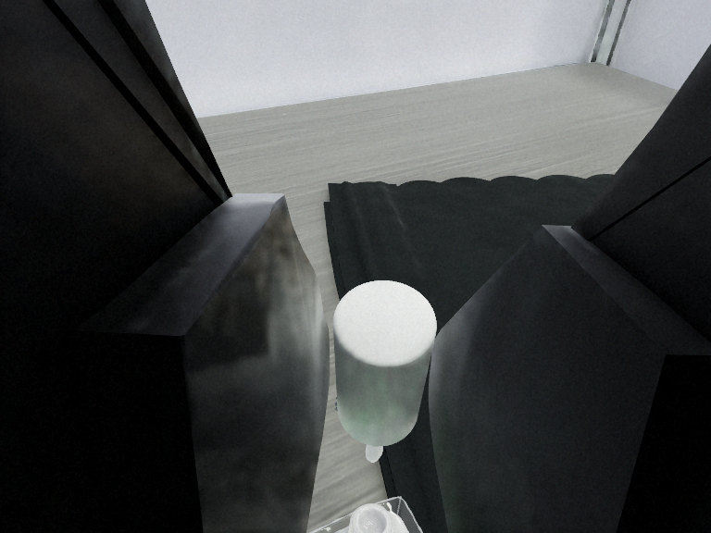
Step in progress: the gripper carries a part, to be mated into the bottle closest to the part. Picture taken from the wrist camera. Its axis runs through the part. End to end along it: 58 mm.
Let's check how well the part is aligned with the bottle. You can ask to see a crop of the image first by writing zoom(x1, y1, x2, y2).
zoom(270, 313, 490, 533)
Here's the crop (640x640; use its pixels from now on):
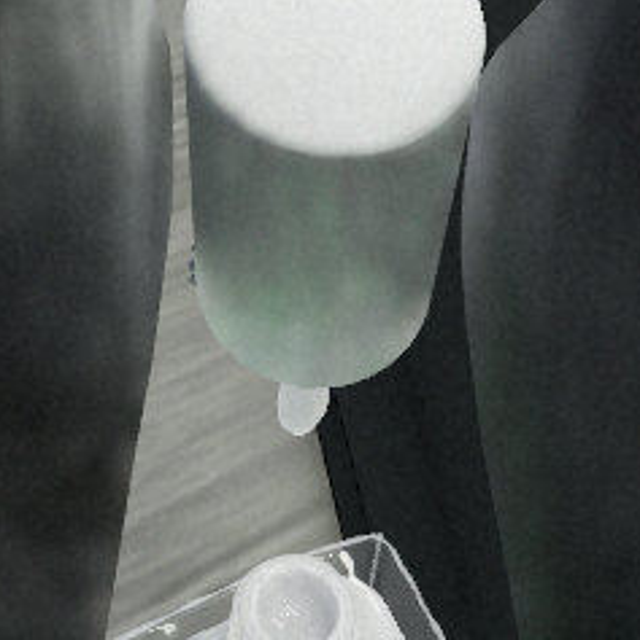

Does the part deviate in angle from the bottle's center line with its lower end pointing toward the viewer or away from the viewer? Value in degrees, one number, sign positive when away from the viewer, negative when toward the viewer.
14

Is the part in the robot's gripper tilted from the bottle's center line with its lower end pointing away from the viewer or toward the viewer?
Away

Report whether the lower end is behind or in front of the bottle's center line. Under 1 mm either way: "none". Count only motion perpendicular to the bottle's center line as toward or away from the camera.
Behind
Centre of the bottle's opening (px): [297, 606]
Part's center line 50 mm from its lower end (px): [328, 93]
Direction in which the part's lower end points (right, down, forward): [0.00, 0.64, 0.77]
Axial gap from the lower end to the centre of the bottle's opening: 0.025 m
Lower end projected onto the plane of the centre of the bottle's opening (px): [281, 584]
